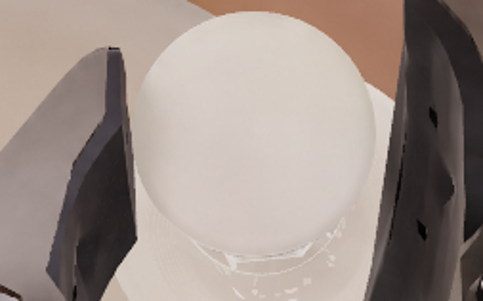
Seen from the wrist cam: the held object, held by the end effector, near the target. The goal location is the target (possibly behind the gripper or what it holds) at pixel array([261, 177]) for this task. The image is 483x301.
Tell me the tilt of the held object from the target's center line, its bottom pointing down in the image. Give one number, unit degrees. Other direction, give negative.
-1

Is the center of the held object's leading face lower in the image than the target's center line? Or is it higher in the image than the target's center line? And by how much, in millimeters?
Higher, 4.4 mm

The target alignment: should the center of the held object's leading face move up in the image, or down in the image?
Down

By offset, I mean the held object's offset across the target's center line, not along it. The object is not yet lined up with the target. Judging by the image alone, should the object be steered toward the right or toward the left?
Toward the right
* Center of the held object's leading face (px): (255, 141)
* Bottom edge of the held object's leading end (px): (254, 257)
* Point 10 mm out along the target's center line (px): (260, 171)
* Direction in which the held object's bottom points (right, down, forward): [0.01, 0.24, 0.97]

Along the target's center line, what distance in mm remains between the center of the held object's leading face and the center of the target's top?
Can't tell exactly from nearly end-on: probably 4 to 20 mm. A look from the side would settle it.
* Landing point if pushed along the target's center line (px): (255, 147)
